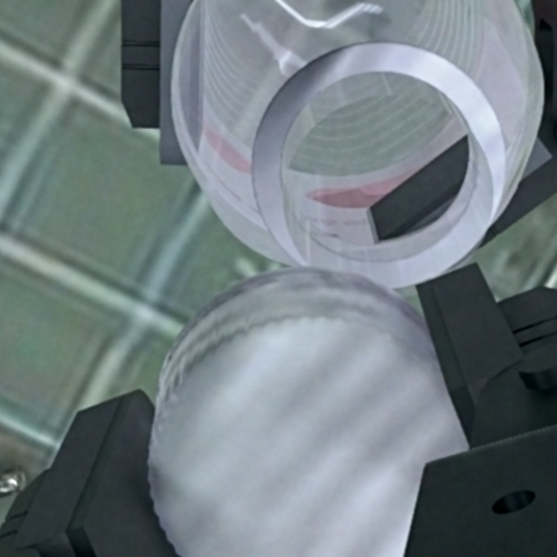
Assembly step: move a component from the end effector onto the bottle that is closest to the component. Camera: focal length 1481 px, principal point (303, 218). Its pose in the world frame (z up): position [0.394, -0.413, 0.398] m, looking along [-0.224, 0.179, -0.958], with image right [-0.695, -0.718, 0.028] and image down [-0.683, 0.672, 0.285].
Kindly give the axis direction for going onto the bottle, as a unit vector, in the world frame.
[0.00, 0.00, -1.00]
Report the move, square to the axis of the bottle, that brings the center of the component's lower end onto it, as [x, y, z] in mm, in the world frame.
[2.8, -17.6, 0.0]
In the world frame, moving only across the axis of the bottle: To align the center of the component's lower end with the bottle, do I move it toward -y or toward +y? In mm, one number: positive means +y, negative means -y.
-17.6
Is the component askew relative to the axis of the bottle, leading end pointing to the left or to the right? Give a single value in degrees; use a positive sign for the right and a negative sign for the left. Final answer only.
0
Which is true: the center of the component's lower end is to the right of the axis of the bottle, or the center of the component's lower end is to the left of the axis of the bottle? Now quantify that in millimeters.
Left, 13.0 mm
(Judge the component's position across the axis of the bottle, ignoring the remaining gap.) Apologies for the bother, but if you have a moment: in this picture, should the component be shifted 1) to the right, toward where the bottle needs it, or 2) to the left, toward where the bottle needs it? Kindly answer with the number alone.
1
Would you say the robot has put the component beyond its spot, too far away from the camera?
Yes
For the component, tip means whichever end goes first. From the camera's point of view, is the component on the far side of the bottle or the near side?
The far side
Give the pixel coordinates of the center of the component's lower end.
(307, 407)
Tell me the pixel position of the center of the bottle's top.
(379, 169)
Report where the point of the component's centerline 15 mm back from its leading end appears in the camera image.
(311, 471)
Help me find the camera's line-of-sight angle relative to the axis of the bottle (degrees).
15°
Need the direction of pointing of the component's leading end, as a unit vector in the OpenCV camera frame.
[-0.03, -0.28, 0.96]
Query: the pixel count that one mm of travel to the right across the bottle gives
7.7
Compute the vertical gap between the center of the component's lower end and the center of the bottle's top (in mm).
43.6 mm
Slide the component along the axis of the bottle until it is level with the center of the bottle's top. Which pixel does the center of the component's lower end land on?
(297, 273)
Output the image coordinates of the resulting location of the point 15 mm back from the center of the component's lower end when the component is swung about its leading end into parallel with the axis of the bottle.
(311, 471)
